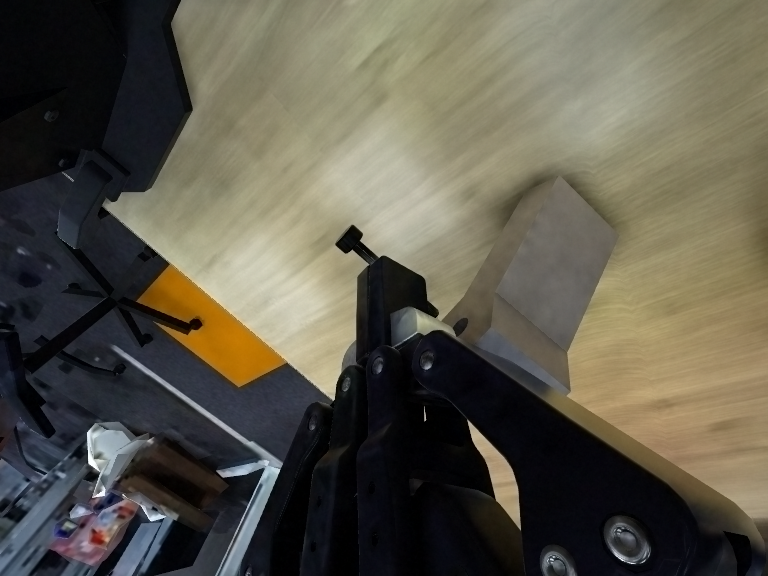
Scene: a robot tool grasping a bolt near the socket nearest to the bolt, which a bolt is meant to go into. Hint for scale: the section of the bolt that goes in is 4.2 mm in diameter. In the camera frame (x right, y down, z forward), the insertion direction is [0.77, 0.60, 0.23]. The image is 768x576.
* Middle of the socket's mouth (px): (459, 327)
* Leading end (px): (436, 315)
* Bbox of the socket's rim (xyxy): [450, 317, 468, 337]
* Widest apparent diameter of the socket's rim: 24 px
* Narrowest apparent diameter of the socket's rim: 11 px
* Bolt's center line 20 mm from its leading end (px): (398, 282)
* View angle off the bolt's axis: 66 degrees
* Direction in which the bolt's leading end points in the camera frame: [0.73, 0.63, 0.26]
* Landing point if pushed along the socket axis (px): (451, 327)

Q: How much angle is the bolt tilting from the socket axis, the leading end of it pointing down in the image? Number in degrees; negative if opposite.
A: 3

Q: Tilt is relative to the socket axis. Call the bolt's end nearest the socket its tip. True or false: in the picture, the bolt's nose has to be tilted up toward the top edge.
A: True

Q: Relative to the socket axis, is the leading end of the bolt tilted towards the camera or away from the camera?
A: Away

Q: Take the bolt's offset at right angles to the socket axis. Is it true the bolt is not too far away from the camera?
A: No
